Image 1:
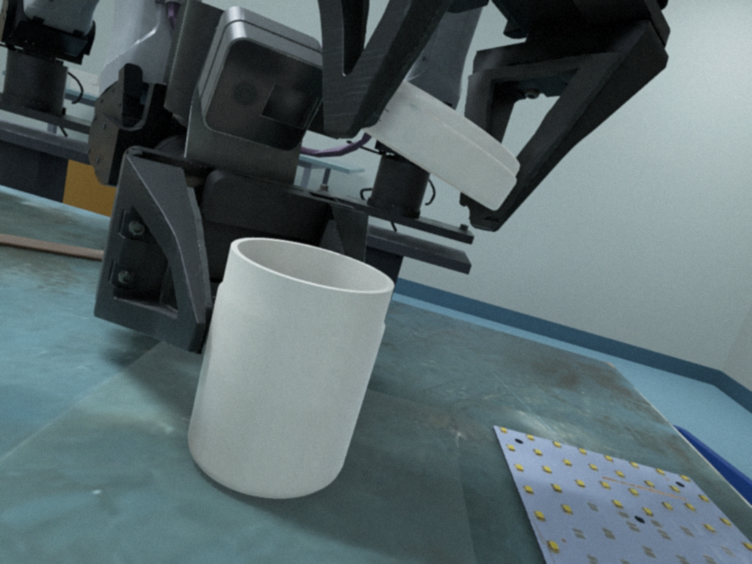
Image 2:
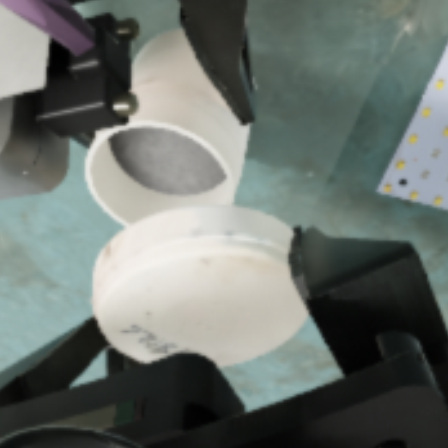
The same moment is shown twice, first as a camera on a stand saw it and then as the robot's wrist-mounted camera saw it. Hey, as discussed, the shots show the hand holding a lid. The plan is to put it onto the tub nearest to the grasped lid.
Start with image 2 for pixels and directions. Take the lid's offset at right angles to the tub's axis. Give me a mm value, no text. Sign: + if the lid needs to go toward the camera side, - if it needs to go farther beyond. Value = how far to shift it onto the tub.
-6
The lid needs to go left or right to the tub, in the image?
Left
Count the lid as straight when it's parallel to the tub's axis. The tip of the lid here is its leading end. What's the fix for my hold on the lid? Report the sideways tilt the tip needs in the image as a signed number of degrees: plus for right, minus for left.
16°
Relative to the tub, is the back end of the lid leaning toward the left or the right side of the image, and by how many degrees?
Toward the right side, 16 degrees
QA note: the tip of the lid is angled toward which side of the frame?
Left
